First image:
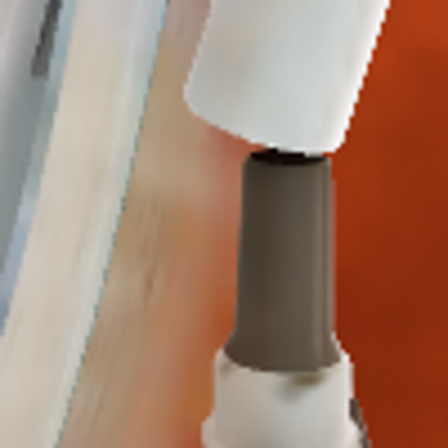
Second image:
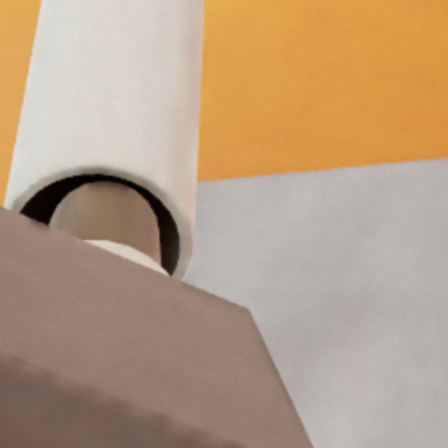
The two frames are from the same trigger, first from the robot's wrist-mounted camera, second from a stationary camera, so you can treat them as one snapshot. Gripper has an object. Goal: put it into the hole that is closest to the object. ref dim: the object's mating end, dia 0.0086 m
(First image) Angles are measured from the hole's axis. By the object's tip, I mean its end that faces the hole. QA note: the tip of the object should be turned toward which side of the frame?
Right

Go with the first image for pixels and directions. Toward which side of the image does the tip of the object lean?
Left

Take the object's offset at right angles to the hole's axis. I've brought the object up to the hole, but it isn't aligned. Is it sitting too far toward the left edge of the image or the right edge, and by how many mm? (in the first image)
The right edge, 3 mm

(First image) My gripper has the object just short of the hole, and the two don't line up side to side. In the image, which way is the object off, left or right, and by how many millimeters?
Right, 3 mm

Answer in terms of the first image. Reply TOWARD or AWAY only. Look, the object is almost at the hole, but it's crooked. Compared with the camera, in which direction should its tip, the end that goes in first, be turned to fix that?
TOWARD
